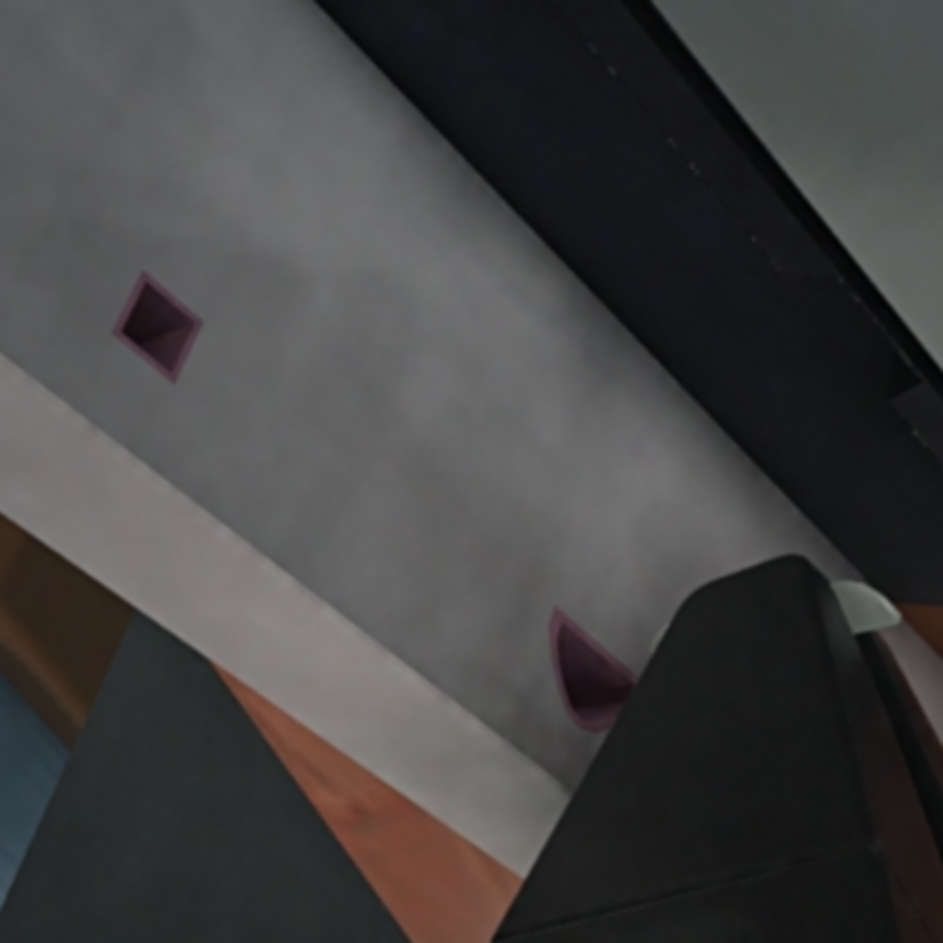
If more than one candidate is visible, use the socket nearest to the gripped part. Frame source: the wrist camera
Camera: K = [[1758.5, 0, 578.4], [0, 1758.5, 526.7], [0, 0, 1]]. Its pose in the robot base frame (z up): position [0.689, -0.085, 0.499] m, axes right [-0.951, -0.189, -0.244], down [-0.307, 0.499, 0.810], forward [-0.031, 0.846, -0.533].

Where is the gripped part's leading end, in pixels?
(656, 653)
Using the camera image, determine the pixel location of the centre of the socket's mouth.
(589, 686)
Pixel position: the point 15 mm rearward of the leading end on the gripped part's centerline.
(812, 623)
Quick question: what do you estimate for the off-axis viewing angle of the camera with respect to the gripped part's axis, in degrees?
53.1°
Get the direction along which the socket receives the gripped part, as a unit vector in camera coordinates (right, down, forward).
[-0.76, 0.18, 0.62]
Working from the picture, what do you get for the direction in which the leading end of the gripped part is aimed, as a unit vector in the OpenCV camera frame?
[-0.76, 0.19, 0.62]
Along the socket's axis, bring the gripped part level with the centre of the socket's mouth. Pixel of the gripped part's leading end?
(586, 665)
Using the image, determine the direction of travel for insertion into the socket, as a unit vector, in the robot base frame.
[0.65, 0.76, 0.00]
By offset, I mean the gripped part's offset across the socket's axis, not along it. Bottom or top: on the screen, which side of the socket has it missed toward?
top
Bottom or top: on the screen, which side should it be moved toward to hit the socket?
bottom
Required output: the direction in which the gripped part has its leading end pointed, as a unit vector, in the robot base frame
[0.64, 0.77, 0.01]
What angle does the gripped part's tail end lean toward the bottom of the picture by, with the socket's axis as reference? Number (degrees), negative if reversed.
-0.7
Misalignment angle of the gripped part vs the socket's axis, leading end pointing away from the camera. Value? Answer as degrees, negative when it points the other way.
0.0
